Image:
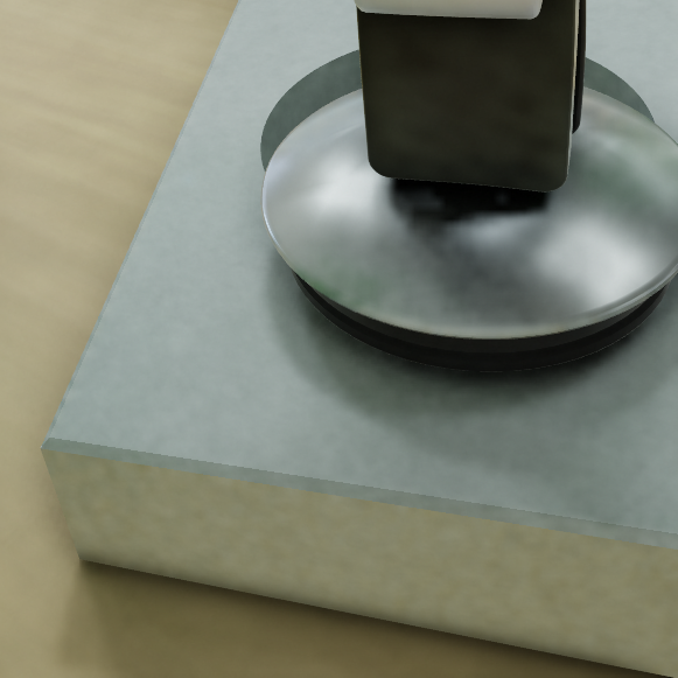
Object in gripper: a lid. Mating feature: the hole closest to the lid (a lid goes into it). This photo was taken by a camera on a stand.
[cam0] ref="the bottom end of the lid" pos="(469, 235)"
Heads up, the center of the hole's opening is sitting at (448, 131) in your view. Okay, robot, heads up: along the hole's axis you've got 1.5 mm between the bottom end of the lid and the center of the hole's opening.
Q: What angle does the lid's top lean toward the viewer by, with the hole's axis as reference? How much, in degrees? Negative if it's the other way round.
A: -1
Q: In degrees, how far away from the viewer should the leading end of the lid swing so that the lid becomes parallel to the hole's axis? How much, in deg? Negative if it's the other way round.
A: 1
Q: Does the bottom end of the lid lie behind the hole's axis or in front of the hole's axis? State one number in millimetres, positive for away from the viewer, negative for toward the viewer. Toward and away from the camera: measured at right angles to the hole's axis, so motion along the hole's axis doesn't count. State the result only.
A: -24.1
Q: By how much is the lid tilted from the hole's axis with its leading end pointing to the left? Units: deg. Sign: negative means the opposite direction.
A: 1
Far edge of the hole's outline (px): (444, 33)
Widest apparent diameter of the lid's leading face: 388 px
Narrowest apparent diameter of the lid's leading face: 244 px
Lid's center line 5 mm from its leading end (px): (468, 204)
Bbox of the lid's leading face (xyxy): [286, 128, 674, 373]
